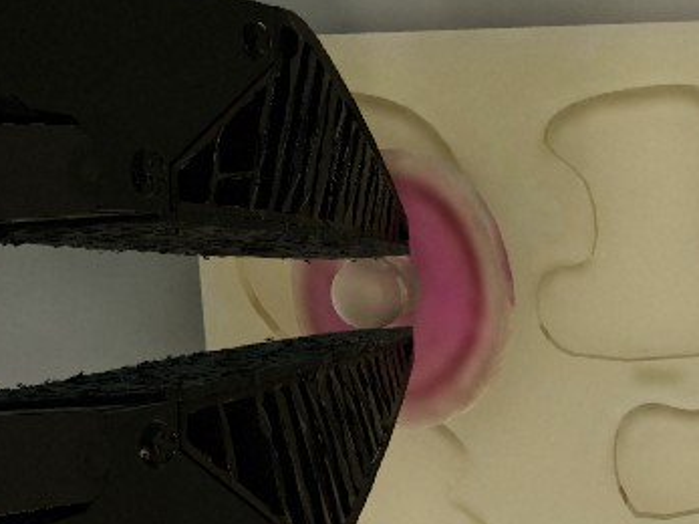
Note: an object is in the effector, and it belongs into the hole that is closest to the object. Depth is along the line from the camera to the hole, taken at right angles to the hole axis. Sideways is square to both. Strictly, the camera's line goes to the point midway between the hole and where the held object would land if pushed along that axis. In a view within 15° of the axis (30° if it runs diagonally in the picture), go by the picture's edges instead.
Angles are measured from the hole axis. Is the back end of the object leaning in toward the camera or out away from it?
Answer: away

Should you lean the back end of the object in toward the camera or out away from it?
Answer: toward

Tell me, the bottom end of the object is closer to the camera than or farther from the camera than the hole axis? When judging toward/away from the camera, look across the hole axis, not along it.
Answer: Closer
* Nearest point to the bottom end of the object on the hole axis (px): x=335, y=234

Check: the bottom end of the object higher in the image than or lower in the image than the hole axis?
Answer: Lower

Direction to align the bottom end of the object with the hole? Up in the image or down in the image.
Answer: Up
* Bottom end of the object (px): x=403, y=288
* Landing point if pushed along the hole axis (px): x=418, y=281
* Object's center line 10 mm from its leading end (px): x=361, y=299
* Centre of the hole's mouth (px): x=353, y=229
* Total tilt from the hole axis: 19°
